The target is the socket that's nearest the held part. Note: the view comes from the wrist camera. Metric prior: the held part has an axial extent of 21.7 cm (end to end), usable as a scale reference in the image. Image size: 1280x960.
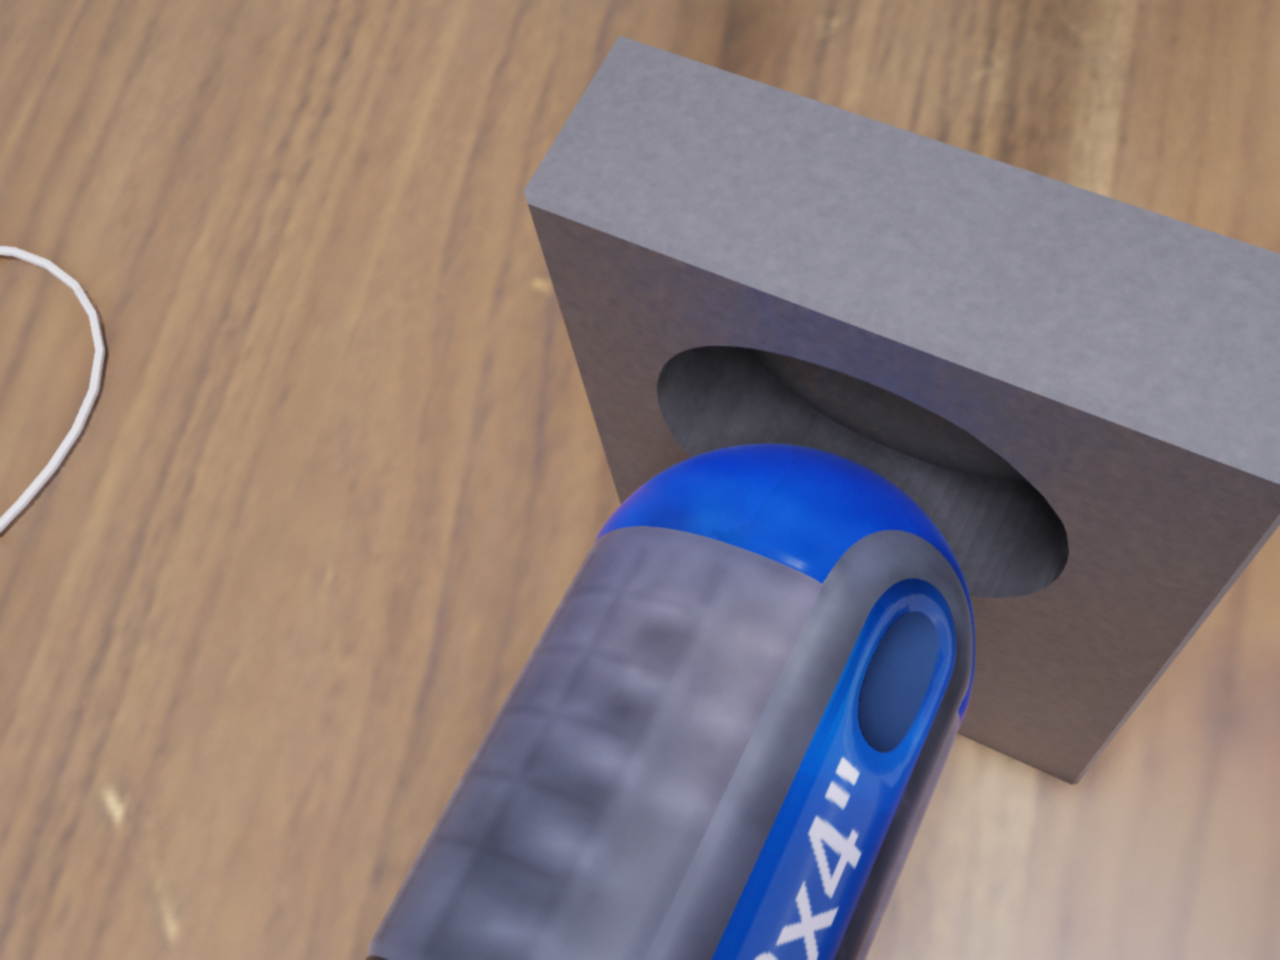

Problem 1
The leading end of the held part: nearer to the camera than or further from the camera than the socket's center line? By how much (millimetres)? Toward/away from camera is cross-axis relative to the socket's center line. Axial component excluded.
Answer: 2.0 mm further
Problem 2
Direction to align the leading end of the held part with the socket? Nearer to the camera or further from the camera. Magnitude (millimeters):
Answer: 2.0 mm nearer
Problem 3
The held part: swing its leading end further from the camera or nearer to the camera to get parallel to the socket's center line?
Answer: nearer
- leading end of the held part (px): (844, 491)
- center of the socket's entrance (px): (853, 481)
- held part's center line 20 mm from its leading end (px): (748, 686)
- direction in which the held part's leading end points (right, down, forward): [0.45, -0.79, 0.42]
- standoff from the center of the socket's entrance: 0.5 mm
